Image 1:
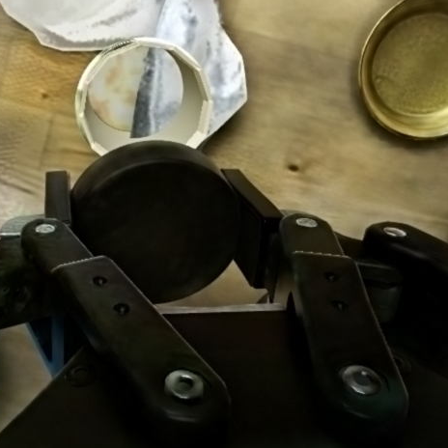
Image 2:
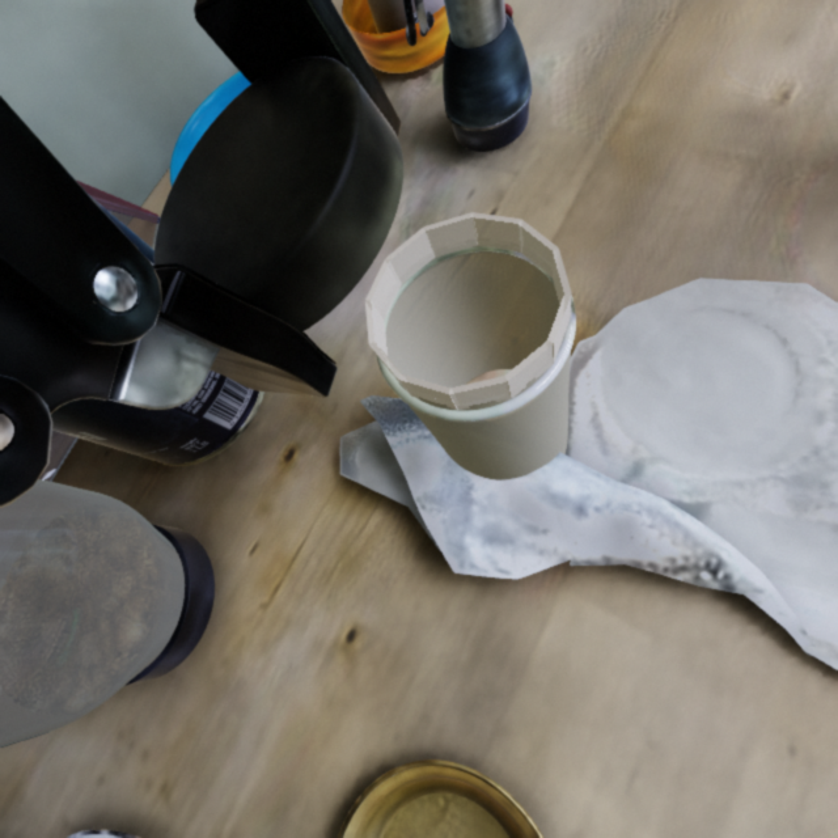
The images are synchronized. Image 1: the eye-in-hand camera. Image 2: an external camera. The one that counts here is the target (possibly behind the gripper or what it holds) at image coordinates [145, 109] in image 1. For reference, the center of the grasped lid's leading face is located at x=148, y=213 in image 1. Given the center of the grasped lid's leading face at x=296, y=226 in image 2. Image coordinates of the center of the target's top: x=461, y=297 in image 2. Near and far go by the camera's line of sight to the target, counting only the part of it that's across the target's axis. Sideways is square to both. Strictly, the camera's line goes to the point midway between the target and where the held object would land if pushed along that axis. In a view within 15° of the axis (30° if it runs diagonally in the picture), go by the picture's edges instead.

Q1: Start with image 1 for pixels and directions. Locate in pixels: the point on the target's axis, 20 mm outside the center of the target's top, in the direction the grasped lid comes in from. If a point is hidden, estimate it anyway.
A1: x=152, y=117

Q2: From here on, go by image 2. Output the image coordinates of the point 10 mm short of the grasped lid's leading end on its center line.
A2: x=256, y=192

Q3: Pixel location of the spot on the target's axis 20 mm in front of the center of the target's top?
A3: x=440, y=233

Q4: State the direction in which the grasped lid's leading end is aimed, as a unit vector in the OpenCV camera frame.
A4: [0.50, 0.26, 0.82]

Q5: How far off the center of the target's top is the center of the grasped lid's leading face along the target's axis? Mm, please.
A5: 20.6 mm

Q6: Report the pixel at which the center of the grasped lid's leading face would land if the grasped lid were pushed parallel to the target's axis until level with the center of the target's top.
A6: x=340, y=287

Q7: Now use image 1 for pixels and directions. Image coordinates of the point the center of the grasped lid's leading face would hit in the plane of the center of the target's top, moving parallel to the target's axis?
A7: x=142, y=195

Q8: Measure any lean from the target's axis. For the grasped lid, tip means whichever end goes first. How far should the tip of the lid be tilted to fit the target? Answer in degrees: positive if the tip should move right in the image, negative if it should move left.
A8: +5°

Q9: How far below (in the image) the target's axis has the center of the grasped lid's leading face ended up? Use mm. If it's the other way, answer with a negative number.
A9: 29.8

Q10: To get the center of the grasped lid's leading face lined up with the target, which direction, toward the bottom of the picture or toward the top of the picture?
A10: up

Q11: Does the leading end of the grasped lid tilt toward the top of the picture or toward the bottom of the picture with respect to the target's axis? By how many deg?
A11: up, 14°
